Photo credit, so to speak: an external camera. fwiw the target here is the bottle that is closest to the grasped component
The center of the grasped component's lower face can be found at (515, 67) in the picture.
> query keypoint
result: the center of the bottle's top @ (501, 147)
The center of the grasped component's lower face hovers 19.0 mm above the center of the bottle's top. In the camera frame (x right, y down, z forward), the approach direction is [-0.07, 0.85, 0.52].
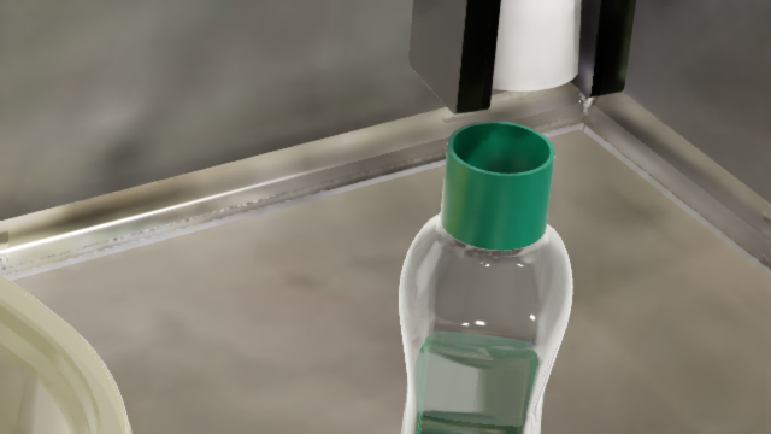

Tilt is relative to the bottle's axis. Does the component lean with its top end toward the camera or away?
away
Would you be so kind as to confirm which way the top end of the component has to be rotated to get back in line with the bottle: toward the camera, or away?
Toward
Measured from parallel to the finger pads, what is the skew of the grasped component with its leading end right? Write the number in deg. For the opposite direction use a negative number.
0
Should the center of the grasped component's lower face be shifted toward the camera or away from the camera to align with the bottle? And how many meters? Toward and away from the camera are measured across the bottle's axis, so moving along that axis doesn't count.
away, 0.0031 m
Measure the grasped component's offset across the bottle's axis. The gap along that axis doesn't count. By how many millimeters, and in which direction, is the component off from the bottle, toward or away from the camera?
3.1 mm toward the camera
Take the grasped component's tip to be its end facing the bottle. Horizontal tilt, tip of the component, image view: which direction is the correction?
Left
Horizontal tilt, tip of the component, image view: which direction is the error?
Right
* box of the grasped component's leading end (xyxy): [453, 44, 578, 92]
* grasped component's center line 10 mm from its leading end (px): (517, 16)
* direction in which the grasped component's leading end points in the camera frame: [-0.02, 0.91, 0.42]
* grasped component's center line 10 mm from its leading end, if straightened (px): (521, 19)
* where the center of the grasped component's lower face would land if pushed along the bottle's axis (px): (506, 157)
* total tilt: 7°
